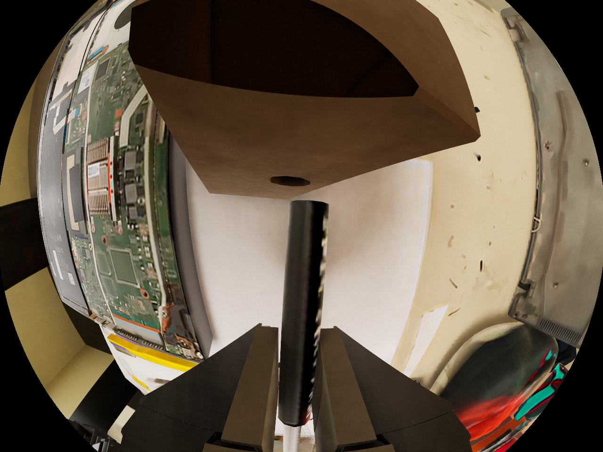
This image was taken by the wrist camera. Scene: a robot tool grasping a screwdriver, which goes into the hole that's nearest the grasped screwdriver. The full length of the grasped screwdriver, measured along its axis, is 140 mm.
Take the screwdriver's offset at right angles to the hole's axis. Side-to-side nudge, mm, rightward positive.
-5.0 mm
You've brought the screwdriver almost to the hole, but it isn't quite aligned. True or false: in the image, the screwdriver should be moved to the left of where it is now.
True
